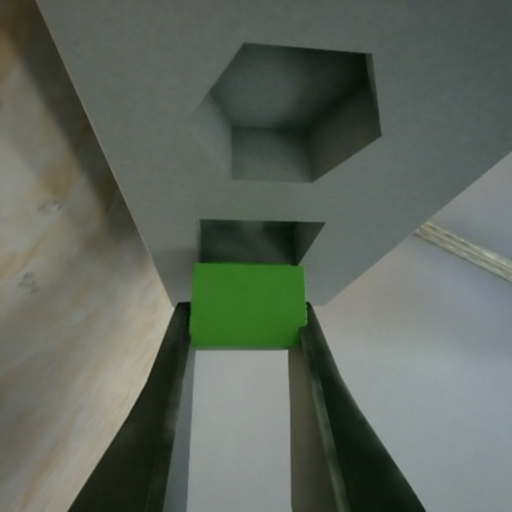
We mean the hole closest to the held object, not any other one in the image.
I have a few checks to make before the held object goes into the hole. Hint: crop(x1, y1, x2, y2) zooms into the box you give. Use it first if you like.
crop(140, 150, 410, 420)
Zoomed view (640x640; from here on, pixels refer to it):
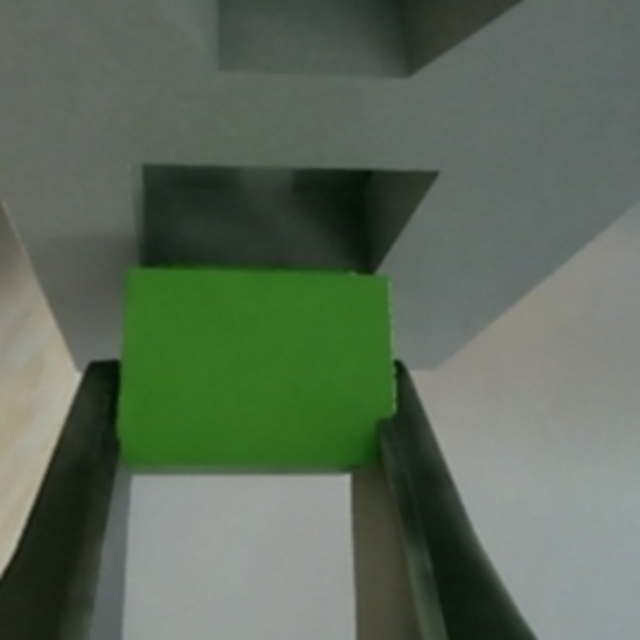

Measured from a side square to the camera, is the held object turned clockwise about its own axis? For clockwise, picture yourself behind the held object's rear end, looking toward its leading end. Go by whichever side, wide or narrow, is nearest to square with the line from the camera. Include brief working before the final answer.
Across its leading end, its midline runs from (152, 289) to (342, 294)
Square to the camera, that would run from (153, 292) to (343, 292)
So it's rolled about 5° clockwise
=> yes

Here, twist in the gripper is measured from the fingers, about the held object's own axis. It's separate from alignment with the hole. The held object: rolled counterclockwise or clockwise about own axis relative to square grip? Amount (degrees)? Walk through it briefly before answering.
Across its leading end, its midline runs from (152, 289) to (342, 294)
Square in the fingers, that would run from (152, 290) to (342, 294)
So it's rolled about 1° clockwise
=> clockwise, 1 degree

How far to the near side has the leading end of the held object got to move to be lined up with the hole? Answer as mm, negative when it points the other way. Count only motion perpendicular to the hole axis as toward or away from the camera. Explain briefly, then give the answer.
Leading end at (248, 292), hole at (271, 231)
Gap along the axis ≈ 3.4 mm
Pushed straight in, it lands at (248, 269)
Its miss has a component of 37.0 px to the far side
Scale that way ≈ 2.89 px/mm
Offset = 37.0 / 2.89 = 12.8 mm
=> 12.8

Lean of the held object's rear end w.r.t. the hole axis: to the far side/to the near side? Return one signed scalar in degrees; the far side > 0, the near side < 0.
5

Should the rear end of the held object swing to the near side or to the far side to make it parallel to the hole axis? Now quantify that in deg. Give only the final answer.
near side, 5 degrees

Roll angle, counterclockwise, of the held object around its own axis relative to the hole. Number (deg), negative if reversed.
0

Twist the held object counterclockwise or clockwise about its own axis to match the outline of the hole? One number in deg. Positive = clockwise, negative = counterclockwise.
0

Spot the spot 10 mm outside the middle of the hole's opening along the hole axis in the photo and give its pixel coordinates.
(273, 307)

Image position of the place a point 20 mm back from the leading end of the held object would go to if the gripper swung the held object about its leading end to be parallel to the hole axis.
(252, 439)
